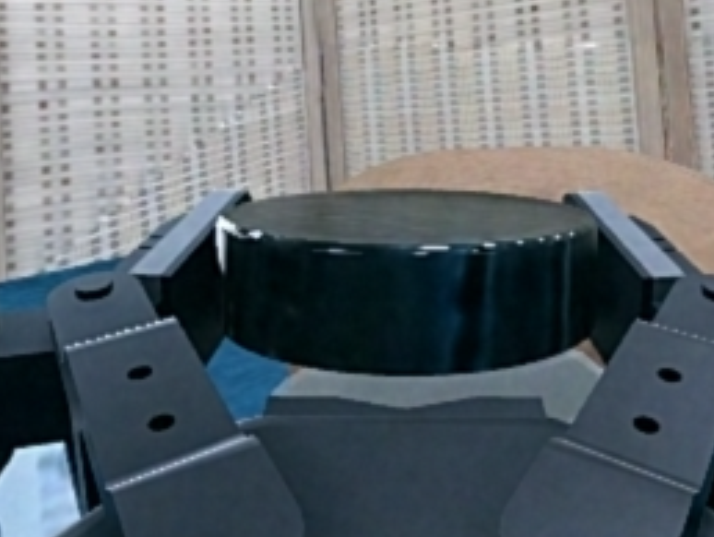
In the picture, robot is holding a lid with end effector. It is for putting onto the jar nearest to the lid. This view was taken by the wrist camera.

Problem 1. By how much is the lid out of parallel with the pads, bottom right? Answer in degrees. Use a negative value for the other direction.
0
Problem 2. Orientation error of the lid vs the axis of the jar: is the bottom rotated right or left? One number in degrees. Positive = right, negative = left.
-5
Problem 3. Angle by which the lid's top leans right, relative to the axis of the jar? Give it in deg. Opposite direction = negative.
5
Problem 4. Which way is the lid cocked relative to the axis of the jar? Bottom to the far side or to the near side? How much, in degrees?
1° to the far side
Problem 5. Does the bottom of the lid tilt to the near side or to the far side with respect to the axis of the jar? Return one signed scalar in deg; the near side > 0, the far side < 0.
-1
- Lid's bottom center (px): (406, 309)
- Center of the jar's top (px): (435, 381)
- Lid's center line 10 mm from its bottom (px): (407, 252)
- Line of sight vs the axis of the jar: 71°
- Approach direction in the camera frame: [0.09, 1.00, -0.03]
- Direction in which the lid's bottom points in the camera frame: [-0.01, 1.00, -0.01]
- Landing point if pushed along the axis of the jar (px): (412, 377)
